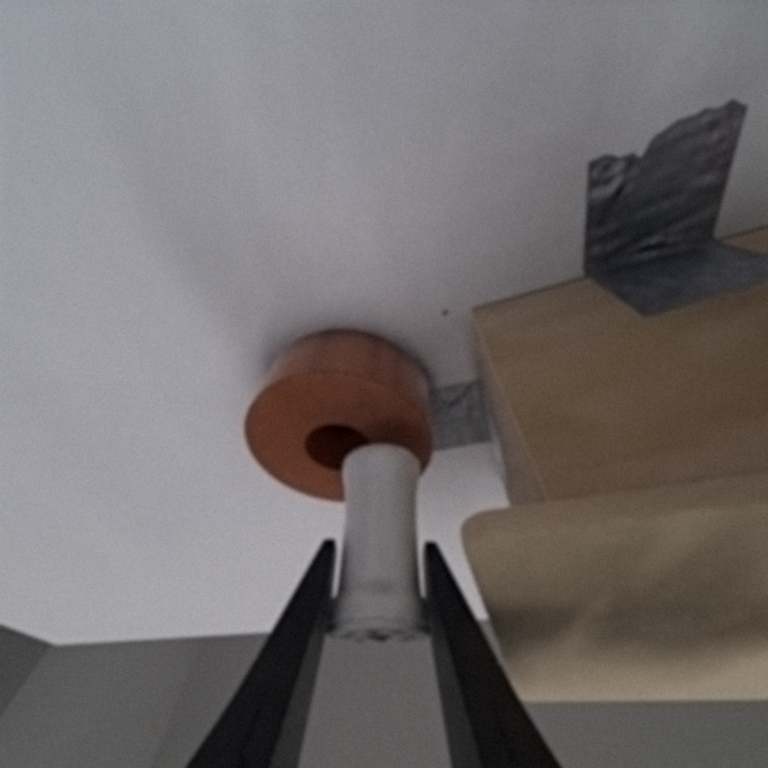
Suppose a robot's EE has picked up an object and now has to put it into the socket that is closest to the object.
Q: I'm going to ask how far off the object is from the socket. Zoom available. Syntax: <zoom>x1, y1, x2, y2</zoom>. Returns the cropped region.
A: <zoom>200, 310, 600, 710</zoom>
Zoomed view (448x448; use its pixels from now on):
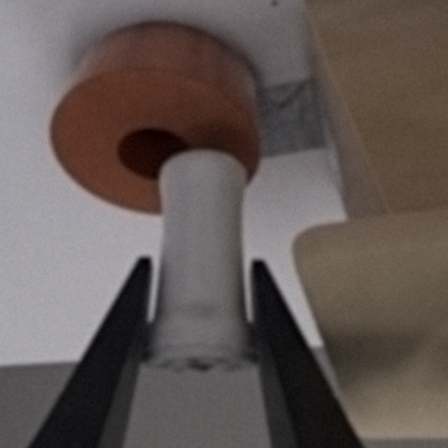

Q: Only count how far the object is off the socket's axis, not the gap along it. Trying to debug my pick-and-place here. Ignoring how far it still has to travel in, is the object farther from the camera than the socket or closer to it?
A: Closer

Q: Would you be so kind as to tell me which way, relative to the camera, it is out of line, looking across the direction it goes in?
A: Toward the camera

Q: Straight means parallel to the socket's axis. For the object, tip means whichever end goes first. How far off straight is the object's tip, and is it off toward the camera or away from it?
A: 8°, toward the camera

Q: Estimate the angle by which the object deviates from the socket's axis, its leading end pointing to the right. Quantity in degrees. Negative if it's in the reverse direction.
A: -3

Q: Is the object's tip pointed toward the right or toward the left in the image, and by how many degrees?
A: Toward the left, 3°
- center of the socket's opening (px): (155, 155)
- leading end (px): (203, 172)
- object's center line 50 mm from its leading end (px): (200, 340)
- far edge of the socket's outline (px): (153, 180)
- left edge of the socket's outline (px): (116, 150)
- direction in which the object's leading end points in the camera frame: [0.01, -0.71, 0.71]
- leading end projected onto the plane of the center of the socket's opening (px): (205, 142)
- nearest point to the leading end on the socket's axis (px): (149, 185)
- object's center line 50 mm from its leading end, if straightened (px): (193, 331)
